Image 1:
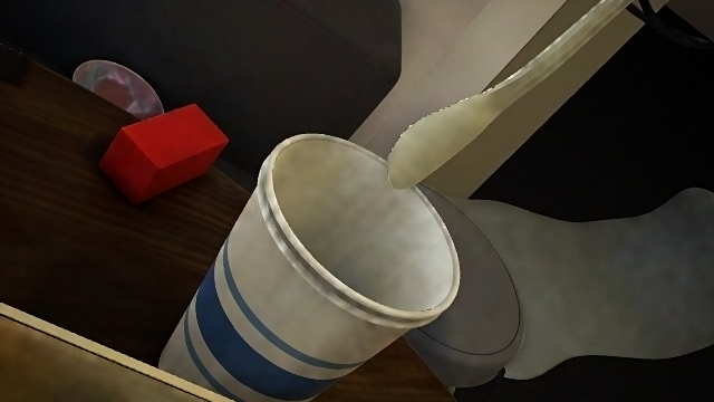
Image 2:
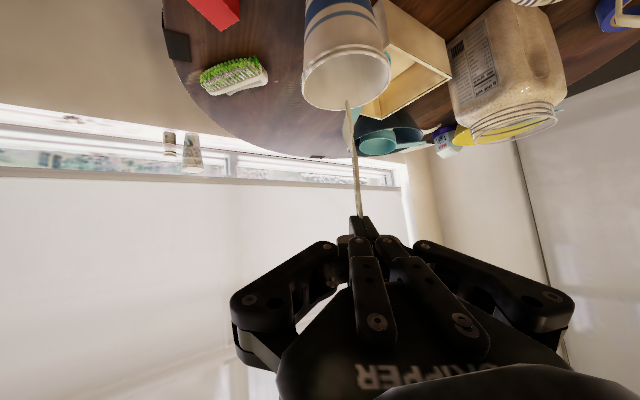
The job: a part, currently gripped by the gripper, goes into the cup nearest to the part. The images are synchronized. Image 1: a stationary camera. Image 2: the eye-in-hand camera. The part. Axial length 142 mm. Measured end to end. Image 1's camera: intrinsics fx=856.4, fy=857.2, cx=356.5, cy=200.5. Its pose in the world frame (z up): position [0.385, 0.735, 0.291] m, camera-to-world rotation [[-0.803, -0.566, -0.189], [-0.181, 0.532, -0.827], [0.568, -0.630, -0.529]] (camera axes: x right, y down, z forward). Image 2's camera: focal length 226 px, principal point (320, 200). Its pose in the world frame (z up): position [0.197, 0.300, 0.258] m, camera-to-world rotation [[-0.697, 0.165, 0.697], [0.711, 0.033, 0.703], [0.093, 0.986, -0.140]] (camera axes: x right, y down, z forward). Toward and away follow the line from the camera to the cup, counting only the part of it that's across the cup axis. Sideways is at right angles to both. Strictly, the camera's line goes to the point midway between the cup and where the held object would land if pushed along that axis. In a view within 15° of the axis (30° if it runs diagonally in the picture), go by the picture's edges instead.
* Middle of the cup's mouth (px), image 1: (368, 218)
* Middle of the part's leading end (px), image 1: (393, 187)
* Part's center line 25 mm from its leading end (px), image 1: (447, 143)
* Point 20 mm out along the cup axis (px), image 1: (400, 184)
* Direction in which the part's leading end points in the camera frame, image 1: [-0.76, 0.62, 0.20]
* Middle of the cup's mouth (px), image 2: (345, 86)
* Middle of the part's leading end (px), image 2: (347, 107)
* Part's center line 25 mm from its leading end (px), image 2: (349, 124)
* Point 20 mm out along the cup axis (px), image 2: (347, 105)
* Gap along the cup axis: 19.5 mm
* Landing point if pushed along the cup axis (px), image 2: (345, 89)
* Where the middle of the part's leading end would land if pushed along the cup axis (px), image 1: (362, 220)
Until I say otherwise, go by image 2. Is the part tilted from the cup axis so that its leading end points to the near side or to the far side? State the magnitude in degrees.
22 deg to the far side
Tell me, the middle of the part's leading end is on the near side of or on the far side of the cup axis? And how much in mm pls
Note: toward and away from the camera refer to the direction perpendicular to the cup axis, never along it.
3.9 mm to the far side
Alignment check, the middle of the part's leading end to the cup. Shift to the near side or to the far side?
Near side
